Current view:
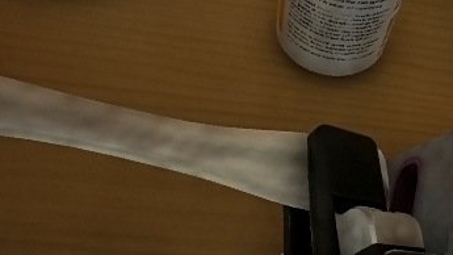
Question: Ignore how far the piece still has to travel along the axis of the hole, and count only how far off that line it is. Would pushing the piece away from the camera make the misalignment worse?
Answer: Yes
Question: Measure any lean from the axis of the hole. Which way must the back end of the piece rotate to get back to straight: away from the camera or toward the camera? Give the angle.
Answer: Away from the camera, 11.2°
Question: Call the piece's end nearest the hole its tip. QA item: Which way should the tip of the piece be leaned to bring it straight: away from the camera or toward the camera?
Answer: The tip should be leaned 11.2° toward the camera.
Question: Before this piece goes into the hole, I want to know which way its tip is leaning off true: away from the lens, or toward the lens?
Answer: Away from the lens
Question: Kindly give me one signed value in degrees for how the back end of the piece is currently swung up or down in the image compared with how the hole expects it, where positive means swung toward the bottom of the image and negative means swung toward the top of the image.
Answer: +20.6°
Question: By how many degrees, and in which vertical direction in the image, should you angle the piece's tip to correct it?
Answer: 20.6° down
